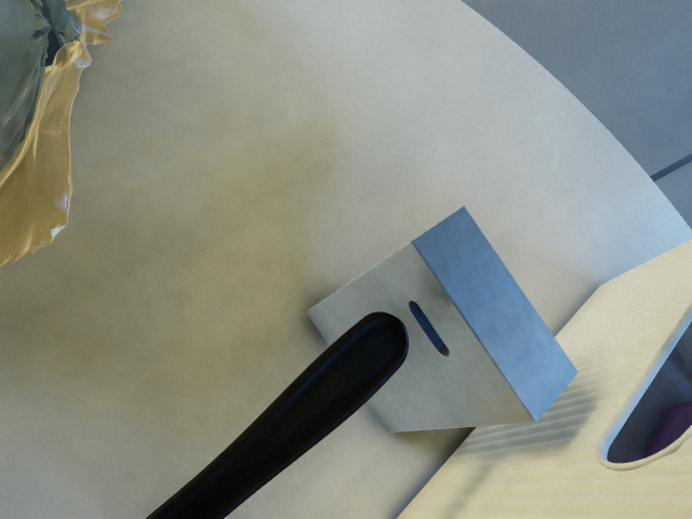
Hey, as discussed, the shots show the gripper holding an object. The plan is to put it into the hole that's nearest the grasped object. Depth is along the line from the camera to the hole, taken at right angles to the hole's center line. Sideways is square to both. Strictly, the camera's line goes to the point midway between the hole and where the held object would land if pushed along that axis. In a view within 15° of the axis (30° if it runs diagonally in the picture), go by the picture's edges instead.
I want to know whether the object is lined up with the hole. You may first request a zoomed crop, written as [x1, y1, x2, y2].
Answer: [220, 230, 500, 510]
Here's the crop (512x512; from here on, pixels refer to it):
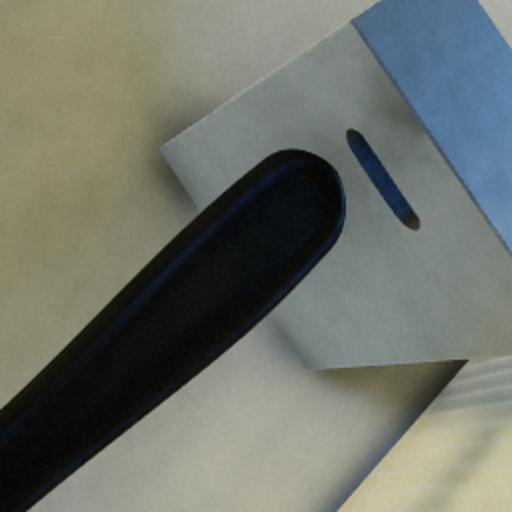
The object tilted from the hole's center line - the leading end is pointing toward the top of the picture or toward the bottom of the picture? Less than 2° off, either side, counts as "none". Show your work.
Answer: Leading end at (332, 170)
50 mm back along its center line: (123, 362)
If it were straight, that would be at (112, 345)
The difference has a component of 20.1 px toward the bottom of the picture
At about 6.77 px/mm, that's 20.1 / 6.77 = 3.0 mm
Its back end leans asin(3.0 / 50) = 3° that way, so its leading end points toward the top of the picture
=> Up
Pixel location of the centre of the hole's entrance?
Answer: (381, 180)
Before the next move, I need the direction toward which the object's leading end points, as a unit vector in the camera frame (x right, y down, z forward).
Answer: [0.68, -0.51, 0.52]
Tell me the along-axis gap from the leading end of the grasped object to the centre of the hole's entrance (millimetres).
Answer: 7.1
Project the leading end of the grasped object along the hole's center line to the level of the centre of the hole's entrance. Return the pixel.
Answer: (357, 150)
